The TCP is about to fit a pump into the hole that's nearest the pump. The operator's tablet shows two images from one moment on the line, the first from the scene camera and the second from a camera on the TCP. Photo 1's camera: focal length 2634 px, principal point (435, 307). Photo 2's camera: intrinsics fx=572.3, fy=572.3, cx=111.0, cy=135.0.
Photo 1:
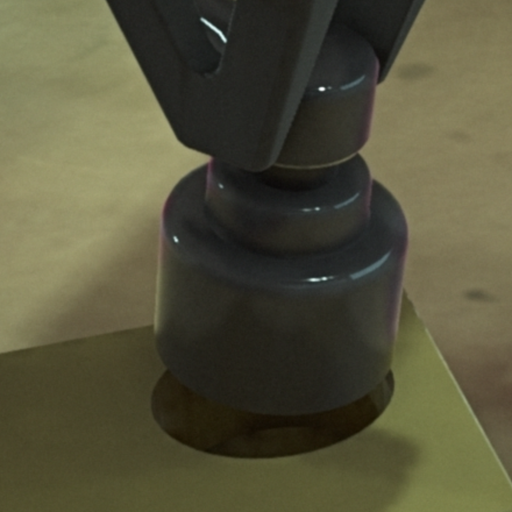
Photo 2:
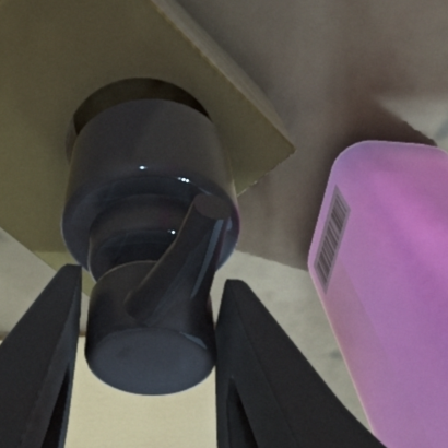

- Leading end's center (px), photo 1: (275, 339)
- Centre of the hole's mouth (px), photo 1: (272, 391)
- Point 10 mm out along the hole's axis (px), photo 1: (266, 332)
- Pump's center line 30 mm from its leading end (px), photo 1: (291, 168)
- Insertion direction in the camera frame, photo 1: [0.06, 0.86, 0.50]
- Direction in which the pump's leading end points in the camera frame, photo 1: [-0.11, 0.80, 0.59]
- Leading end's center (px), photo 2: (149, 164)
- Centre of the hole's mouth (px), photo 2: (140, 148)
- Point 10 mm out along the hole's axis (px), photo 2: (140, 169)
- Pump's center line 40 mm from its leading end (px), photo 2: (150, 314)
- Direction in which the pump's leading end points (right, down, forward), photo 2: [0.05, -0.60, 0.80]
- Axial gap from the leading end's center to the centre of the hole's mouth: 7.8 mm
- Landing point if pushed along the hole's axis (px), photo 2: (149, 148)
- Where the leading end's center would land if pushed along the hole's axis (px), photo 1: (279, 384)

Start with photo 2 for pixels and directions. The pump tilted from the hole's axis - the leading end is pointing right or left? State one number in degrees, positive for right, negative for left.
1

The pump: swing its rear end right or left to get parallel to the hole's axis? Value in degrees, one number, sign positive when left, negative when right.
-1

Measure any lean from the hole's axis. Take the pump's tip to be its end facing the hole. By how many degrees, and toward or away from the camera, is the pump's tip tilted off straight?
11 degrees, toward the camera.

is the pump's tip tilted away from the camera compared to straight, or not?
no

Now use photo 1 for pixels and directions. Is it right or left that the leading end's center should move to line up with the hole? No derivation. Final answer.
Left

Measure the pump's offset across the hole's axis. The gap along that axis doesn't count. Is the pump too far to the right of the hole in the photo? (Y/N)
Y

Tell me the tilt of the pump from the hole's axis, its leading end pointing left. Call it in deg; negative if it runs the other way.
9
